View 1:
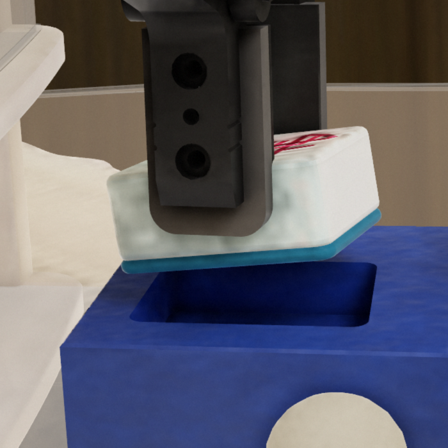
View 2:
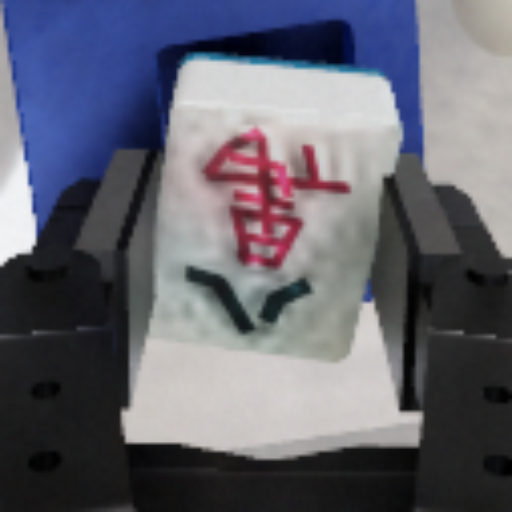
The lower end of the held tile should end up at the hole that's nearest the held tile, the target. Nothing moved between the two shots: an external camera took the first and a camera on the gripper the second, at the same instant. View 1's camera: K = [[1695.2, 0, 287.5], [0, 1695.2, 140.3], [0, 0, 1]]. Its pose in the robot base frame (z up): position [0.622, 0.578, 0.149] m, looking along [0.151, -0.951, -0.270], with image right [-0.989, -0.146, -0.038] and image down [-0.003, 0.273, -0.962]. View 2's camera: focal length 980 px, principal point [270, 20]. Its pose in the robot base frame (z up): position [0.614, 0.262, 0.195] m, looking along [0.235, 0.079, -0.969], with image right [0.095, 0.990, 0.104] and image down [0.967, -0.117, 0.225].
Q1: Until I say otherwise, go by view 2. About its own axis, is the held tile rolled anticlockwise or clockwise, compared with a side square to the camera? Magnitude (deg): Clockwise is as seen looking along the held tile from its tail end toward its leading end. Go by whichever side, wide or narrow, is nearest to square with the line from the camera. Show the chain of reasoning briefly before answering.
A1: Across its leading end, its midline runs from [166, 159] to [365, 186]
Square to the camera, that would run from [166, 173] to [366, 172]
So it's rolled about 9° clockwise
Final answer: 9° clockwise
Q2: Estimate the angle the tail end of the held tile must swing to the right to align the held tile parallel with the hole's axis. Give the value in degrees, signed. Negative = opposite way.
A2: 8
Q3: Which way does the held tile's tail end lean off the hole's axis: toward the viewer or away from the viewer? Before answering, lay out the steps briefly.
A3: Leading end at [266, 173]
10 mm back along its center line: [266, 205]
If it were straight, that would be at [272, 196]
The difference has a component of 7.3 px away from the viewer
At about 5.85 px/mm, that's 7.3 / 5.85 = 1.2 mm
Its tail end leans asin(1.2 / 10) = 7° that way, so its leading end points toward the viewer
Final answer: Away
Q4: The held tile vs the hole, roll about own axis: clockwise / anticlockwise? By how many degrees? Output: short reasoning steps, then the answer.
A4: Across its leading end, its midline runs from [166, 159] to [365, 186]
Matched to the hole, that would run from [166, 179] to [366, 166]
So it's rolled about 13° clockwise
Final answer: 13° clockwise
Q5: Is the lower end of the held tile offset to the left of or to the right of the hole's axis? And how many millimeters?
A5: 0.5 mm left
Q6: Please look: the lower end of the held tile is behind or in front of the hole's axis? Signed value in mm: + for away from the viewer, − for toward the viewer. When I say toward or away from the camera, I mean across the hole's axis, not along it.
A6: 0.2
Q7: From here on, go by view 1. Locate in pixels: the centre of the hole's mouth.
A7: [261, 290]
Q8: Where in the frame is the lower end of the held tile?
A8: [258, 246]
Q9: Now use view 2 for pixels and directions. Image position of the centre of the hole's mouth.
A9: [263, 152]
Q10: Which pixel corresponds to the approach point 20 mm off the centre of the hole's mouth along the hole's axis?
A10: [276, 197]
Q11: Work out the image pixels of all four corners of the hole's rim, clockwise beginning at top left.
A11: [151, 39], [352, 18], [368, 256], [179, 280]
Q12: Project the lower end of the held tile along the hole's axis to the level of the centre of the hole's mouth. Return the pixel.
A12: [261, 153]
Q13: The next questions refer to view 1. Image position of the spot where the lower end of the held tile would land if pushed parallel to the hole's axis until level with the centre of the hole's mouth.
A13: [259, 290]
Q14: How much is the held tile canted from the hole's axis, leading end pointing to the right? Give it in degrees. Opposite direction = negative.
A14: 7
